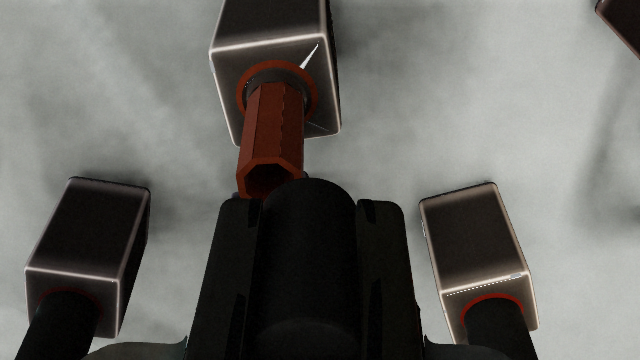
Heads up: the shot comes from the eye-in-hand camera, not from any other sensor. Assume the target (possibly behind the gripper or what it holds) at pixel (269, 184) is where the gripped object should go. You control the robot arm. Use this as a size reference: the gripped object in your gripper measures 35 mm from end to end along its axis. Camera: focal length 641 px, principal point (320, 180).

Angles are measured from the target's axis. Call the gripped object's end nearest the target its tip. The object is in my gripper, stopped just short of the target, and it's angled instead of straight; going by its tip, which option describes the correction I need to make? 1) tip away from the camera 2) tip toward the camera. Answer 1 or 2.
2
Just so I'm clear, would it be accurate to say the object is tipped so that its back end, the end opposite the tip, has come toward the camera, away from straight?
Yes
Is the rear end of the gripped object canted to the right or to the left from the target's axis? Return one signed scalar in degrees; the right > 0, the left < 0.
-1
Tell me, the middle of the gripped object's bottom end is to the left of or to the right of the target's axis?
Right
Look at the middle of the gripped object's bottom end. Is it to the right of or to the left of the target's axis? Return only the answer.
Right
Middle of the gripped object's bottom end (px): (309, 219)
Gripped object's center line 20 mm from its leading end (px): (308, 295)
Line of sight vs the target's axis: 37 deg
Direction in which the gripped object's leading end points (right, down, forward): [-0.01, -0.49, 0.87]
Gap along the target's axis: 10.1 mm
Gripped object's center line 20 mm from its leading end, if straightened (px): (309, 308)
